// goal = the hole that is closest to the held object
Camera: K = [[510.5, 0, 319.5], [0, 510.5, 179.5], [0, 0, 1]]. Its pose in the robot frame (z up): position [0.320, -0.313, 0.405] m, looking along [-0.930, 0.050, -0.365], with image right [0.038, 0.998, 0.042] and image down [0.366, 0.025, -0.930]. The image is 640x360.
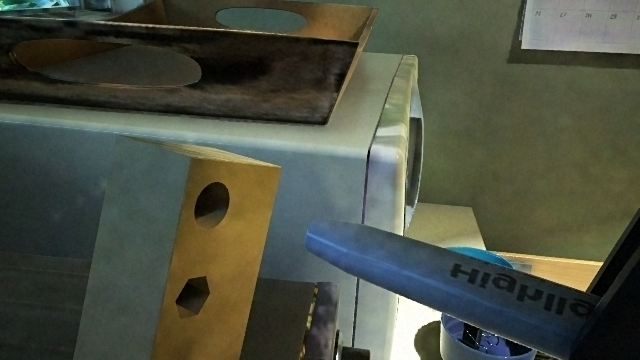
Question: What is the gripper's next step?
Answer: Tilt the held object's tail end 4° nearer to the camera, pivoting on its leading end. Move the held object 2 mm toward the bottom of the picture and 1 mm nearer to the camera. Then push it straight in.

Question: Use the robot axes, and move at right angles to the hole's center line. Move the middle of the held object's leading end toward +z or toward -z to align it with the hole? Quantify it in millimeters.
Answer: -z, 1 mm

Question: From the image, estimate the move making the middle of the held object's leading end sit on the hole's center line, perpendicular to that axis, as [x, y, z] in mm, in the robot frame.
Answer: [1.3, -0.9, -1.1]

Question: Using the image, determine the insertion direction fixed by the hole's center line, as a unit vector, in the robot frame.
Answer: [-0.58, -0.81, 0.00]

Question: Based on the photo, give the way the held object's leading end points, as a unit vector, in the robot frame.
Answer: [-0.54, -0.84, 0.04]
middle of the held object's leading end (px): (313, 234)
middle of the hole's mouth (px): (212, 205)
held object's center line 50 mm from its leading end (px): (520, 307)
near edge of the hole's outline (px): (196, 200)
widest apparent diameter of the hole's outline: 49 px
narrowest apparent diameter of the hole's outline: 32 px
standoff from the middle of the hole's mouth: 33 mm
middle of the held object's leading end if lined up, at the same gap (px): (310, 240)
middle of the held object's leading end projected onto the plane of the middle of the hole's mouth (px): (216, 200)
